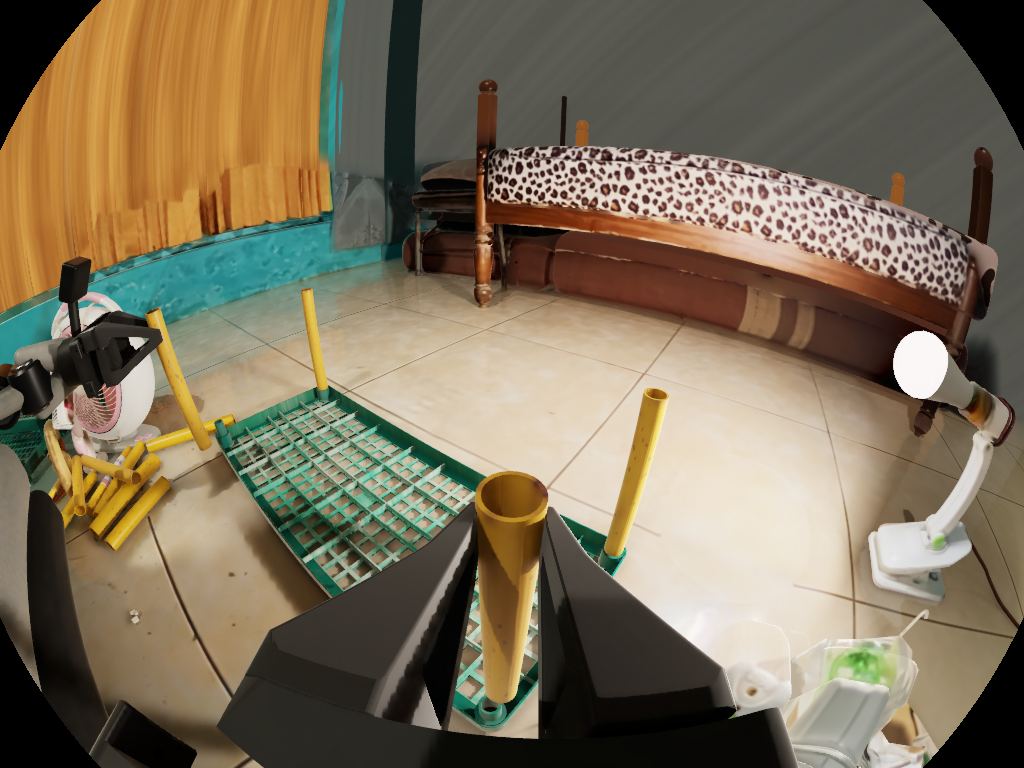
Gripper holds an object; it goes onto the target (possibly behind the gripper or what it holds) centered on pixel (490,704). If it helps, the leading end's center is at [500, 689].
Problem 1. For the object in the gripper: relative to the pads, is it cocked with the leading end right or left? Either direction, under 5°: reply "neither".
neither

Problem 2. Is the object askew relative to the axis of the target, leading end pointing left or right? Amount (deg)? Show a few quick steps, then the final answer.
Leading end at [500, 689]
50 mm back along its center line: [502, 663]
If it were straight, that would be at [501, 662]
The difference has a component of 0.5 px right
At about 1.97 px/mm, that's 0.5 / 1.97 = 0.3 mm
Its top leans asin(0.3 / 50) = 0° that way
Answer: 0°

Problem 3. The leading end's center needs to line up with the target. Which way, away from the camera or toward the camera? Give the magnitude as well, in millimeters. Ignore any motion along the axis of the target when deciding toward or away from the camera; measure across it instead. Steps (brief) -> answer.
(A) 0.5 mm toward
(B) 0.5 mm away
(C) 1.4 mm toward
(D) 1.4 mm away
Leading end at [500, 689], target at [490, 704]
Gap along the axis ≈ 33.0 mm
Pushed straight on, it lands at [500, 702]
Its miss has a component of 1.8 px away from the camera
Scale that way ≈ 1.27 px/mm
Offset = 1.8 / 1.27 = 1.4 mm
Answer: C

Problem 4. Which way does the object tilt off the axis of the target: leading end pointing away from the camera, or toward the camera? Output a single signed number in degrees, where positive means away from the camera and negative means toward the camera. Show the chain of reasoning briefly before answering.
If it were straight, the object would be seen about 17° from end-on
It's seen about 16° from end-on
Its top leans 17 - 16 = 1° toward the camera, so its leading end points away from the camera
Answer: 1

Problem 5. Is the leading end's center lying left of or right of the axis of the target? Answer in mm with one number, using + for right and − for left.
7.0

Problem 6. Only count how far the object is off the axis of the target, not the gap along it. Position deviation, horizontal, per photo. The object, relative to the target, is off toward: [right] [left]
Right
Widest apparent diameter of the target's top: 23 px
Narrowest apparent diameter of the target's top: 20 px
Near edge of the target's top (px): [490, 714]
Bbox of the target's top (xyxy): [478, 694, 501, 714]
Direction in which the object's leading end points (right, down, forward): [-0.04, 0.88, 0.48]
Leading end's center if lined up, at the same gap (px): [489, 691]
